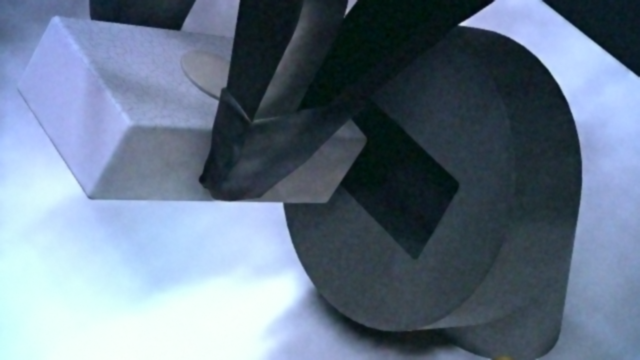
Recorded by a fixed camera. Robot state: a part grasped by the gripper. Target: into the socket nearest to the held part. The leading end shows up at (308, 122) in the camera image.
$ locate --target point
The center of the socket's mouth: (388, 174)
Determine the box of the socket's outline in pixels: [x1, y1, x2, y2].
[321, 90, 460, 262]

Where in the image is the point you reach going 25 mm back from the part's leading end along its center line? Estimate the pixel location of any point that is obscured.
(230, 117)

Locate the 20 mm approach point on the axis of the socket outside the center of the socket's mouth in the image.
(328, 172)

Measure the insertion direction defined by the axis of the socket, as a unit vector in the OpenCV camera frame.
[0.70, 0.02, 0.71]

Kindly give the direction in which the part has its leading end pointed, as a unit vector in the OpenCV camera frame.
[0.70, 0.02, 0.71]

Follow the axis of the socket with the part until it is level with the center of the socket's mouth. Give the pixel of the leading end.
(329, 124)

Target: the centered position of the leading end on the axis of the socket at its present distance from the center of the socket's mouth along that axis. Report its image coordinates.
(367, 173)

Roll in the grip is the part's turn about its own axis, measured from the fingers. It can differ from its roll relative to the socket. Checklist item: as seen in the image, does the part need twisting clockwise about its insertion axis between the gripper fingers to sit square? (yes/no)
No

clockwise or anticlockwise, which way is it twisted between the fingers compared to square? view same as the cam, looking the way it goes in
clockwise

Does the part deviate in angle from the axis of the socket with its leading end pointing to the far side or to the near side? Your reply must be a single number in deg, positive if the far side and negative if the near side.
0

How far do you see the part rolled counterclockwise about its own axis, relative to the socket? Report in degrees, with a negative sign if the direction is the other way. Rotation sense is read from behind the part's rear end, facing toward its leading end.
-6

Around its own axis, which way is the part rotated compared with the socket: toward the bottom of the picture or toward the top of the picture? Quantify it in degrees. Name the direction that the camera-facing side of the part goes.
6° down

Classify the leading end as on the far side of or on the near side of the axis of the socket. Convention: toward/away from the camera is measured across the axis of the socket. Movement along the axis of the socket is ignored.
Far side

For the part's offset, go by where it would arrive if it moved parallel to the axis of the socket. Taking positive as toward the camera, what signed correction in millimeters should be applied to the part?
+19.9 mm
